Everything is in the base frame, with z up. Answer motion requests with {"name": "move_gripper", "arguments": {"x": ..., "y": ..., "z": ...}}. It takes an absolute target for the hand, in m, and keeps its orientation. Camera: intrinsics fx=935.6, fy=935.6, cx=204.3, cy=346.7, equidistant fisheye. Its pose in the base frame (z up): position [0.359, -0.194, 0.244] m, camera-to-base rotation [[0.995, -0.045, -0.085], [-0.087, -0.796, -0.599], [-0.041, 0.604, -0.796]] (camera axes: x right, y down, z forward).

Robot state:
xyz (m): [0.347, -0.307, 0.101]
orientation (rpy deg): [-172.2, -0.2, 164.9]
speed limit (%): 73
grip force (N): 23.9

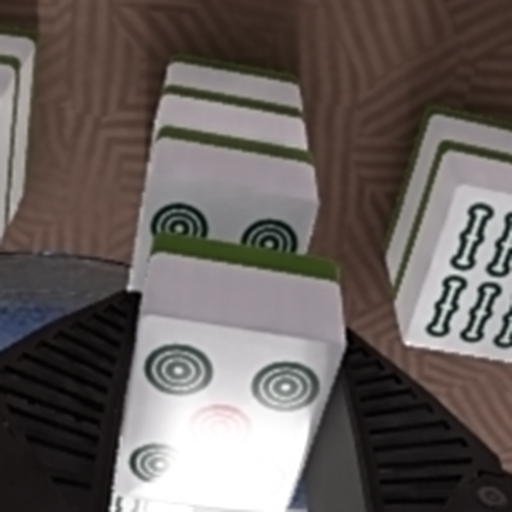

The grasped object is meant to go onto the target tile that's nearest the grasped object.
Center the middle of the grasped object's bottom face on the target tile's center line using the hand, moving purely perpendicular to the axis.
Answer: {"name": "move_gripper", "arguments": {"x": 0.344, "y": -0.304, "z": 0.101}}
